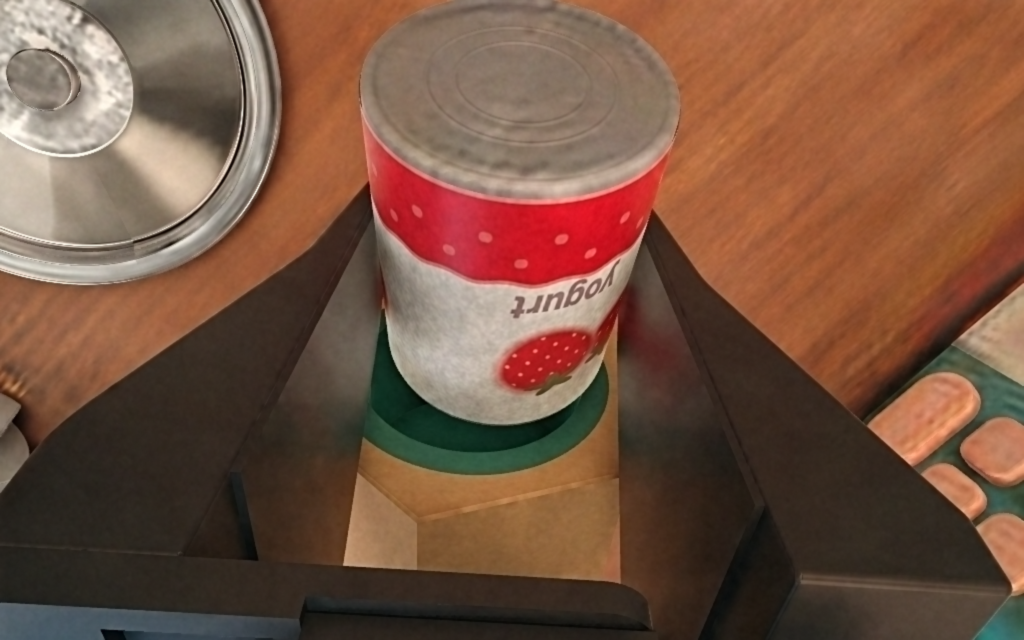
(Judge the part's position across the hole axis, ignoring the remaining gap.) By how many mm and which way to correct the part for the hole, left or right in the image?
4.6 mm left
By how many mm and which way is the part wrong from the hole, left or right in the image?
4.6 mm right
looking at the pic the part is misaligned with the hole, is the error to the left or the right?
to the right
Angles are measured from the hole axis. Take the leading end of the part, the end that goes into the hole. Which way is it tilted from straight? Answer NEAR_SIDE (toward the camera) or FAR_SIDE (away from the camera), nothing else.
FAR_SIDE
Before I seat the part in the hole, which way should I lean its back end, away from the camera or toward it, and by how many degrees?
Away from the camera, by 16 degrees.
